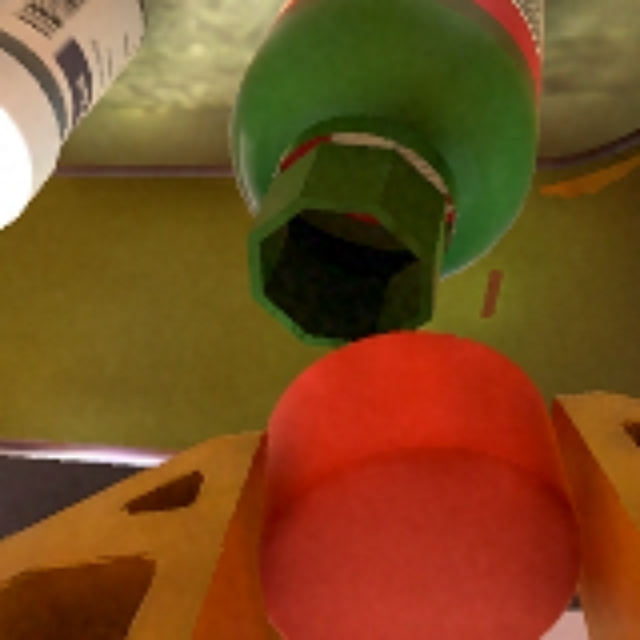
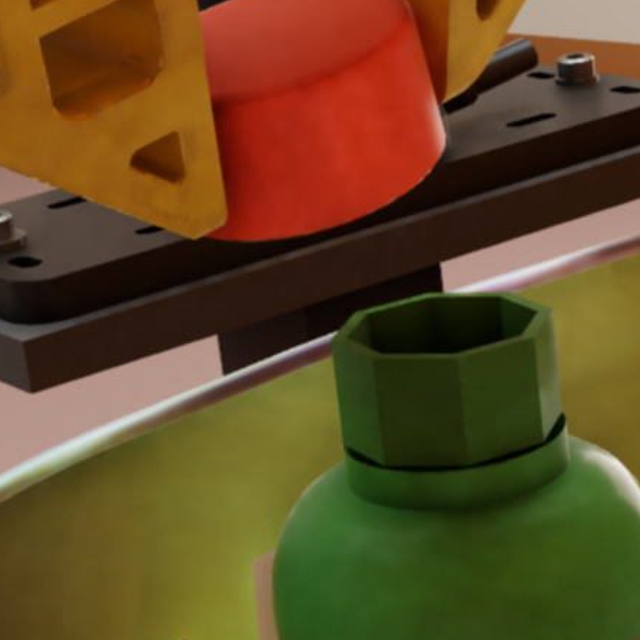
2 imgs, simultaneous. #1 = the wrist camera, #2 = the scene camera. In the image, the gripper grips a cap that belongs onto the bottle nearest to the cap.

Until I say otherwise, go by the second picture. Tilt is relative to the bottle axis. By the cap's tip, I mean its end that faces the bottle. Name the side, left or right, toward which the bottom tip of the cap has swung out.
right
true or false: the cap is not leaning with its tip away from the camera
false
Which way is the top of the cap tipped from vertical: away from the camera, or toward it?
toward
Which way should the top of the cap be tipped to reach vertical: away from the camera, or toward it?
away
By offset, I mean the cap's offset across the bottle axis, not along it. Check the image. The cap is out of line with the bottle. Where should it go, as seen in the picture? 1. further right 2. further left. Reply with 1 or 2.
1
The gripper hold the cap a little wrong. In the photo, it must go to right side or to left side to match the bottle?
Right side
